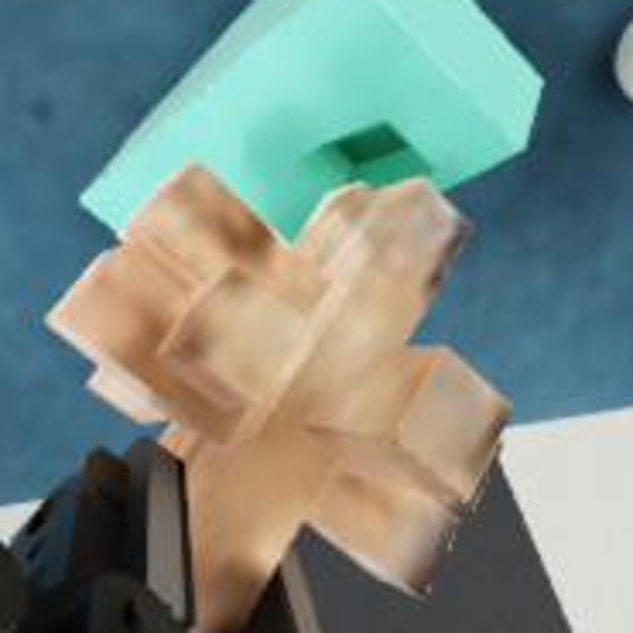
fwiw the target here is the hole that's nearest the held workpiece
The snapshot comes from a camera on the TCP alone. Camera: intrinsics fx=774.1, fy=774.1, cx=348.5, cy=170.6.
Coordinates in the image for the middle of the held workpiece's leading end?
[396, 206]

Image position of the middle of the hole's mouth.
[355, 171]

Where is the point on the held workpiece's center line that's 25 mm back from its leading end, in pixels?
[325, 317]

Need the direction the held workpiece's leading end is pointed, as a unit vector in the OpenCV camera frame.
[0.50, -0.72, 0.48]

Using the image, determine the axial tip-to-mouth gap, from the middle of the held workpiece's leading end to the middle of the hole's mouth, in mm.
9.1

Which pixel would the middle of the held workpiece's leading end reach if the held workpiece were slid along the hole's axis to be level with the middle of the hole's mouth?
[410, 174]

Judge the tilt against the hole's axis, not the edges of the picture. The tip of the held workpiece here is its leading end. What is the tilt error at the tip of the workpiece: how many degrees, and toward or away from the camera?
15° toward the camera

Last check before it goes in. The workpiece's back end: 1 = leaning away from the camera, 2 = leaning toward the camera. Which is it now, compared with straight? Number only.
1

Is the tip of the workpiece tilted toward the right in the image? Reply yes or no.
yes

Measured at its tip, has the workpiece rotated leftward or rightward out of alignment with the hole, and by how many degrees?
Rightward, 7°

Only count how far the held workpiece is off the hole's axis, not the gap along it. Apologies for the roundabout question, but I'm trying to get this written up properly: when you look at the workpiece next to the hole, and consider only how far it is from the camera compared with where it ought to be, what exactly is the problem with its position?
It's too close to the camera

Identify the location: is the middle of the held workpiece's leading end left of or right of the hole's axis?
Right

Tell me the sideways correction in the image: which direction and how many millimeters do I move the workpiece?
Left, 9.8 mm
